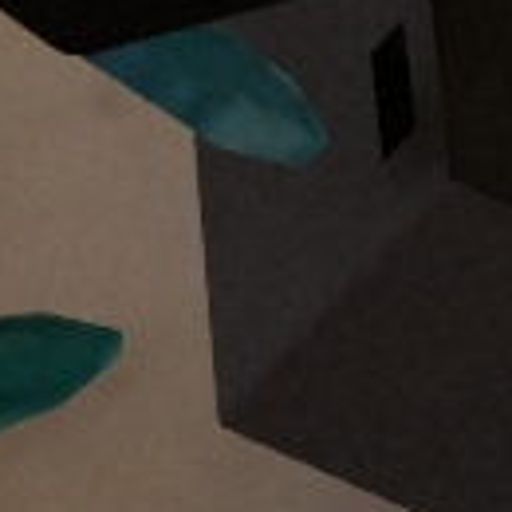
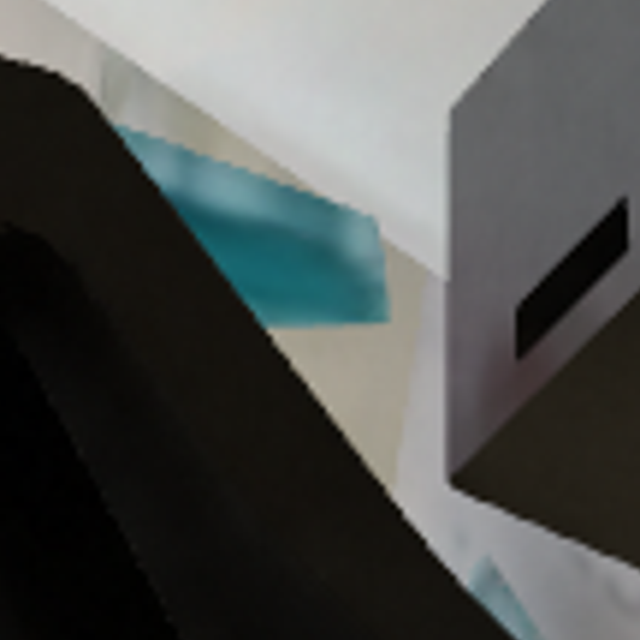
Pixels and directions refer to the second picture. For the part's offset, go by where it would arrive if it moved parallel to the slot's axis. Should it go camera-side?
Yes.
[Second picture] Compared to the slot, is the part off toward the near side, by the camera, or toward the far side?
Toward the far side, 6.3 mm.
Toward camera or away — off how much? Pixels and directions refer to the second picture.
6.3 mm away from the camera.
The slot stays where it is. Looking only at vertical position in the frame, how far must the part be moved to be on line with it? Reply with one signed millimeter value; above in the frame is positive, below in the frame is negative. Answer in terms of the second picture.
+4.5 mm
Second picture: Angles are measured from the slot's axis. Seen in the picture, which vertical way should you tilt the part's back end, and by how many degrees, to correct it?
Up, 6°
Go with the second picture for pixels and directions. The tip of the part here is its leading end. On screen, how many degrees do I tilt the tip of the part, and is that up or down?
6°, down
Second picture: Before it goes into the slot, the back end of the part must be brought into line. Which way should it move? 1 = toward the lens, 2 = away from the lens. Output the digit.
2
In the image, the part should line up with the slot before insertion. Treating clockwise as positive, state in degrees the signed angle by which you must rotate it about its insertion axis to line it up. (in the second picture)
+5°
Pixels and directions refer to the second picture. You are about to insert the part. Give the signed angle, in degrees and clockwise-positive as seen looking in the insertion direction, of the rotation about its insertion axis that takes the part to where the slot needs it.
+5°
